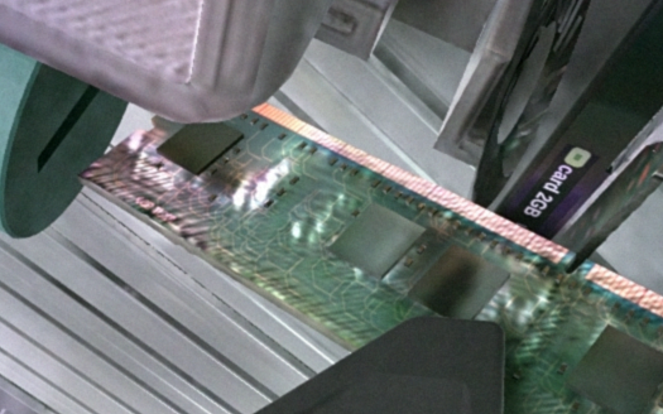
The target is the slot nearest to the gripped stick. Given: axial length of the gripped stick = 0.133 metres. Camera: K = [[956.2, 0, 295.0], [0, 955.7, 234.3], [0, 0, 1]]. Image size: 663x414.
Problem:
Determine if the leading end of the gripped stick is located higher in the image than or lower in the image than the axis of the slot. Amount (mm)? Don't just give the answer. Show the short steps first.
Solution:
Leading end at (146, 125), slot at (87, 97)
Gap along the axis ≈ 11.1 mm
Pushed straight in, it lands at (87, 98)
Its miss has a component of 1.7 px down in the image
Scale that way ≈ 5.92 px/mm
Offset = 1.7 / 5.92 = 0.3 mm
=> Lower, 0.3 mm

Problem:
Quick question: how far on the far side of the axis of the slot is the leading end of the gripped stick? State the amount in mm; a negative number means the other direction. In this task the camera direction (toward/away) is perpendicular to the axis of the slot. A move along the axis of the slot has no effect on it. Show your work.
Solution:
Leading end at (146, 125), slot at (87, 97)
Gap along the axis ≈ 11.1 mm
Pushed straight in, it lands at (87, 98)
Its miss has a component of 0.1 px closer to the camera
Scale that way ≈ 1.78 px/mm
Offset = 0.1 / 1.78 = 0.1 mm
=> -0.1

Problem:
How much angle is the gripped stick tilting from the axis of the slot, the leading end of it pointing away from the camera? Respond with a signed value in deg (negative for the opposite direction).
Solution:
+26

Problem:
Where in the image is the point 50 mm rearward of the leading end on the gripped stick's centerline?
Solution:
(385, 258)

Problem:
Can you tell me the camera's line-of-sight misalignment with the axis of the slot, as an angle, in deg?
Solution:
73 degrees

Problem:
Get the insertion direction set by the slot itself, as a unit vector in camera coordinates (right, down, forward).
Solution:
[-0.91, -0.42, 0.04]

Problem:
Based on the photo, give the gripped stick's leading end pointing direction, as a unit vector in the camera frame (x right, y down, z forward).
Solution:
[-0.76, -0.44, 0.48]

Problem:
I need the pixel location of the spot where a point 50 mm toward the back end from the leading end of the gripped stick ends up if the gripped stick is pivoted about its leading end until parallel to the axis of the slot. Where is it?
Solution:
(417, 249)

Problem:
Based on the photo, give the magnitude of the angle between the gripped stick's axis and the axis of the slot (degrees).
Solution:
27 degrees
